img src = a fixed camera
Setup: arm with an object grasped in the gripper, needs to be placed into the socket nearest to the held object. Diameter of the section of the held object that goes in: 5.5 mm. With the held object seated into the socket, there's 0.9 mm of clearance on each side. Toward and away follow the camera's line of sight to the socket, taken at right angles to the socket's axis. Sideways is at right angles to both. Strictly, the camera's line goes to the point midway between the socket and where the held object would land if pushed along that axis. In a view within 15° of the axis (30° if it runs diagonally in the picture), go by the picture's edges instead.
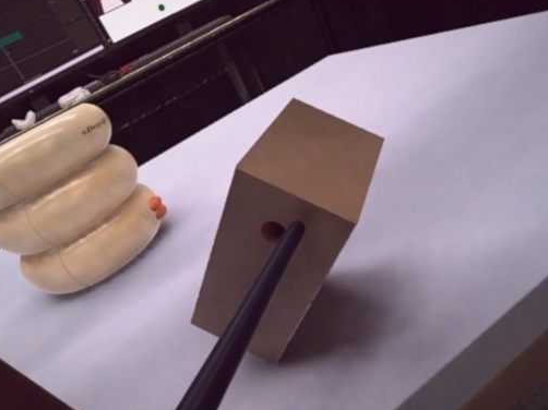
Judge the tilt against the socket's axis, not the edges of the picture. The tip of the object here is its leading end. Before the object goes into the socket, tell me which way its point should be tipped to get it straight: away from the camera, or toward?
Away

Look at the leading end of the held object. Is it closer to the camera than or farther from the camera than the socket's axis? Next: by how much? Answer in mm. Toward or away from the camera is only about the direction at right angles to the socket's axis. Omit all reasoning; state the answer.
closer, 7.2 mm

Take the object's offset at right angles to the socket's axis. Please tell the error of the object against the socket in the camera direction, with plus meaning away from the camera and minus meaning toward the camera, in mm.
-7.2 mm

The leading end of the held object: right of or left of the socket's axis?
right

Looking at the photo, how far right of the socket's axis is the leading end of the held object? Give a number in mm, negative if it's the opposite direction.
4.9

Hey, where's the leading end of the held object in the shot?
(299, 224)

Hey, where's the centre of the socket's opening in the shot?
(273, 232)

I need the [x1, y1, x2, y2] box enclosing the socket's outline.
[260, 221, 286, 243]

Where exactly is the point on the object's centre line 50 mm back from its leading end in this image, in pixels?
(204, 396)

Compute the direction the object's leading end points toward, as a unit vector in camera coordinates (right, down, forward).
[0.38, -0.61, 0.70]

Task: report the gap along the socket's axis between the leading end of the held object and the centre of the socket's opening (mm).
0.8 mm

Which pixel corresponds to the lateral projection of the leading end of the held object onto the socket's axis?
(272, 234)

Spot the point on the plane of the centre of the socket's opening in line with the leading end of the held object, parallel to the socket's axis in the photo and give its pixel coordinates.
(300, 222)

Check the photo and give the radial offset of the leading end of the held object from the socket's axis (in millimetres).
8.7 mm
